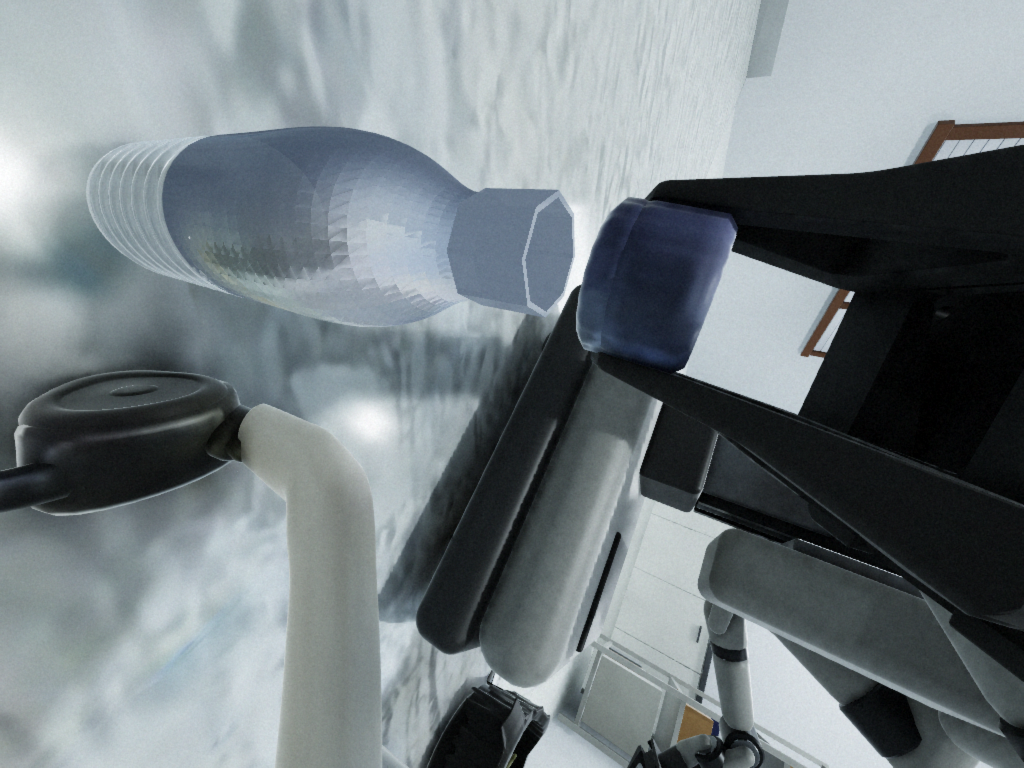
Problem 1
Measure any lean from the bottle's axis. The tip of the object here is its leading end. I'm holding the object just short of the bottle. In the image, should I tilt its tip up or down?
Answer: Down
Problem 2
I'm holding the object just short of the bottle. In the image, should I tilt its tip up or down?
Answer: Down
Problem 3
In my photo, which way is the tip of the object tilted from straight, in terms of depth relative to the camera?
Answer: Toward the camera
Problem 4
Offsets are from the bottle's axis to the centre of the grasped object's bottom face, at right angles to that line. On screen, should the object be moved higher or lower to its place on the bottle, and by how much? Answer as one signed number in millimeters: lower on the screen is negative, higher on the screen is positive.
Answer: +3.0 mm
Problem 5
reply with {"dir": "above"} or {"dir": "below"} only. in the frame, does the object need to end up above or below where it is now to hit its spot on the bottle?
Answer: {"dir": "above"}
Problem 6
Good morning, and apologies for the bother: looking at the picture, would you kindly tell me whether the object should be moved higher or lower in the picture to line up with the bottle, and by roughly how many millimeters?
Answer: Higher, by 3.0 mm
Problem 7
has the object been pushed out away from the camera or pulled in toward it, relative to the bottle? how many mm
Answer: pushed out away from the camera, 1.5 mm
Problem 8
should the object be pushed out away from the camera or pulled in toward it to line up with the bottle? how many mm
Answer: pulled in toward the camera, 1.5 mm
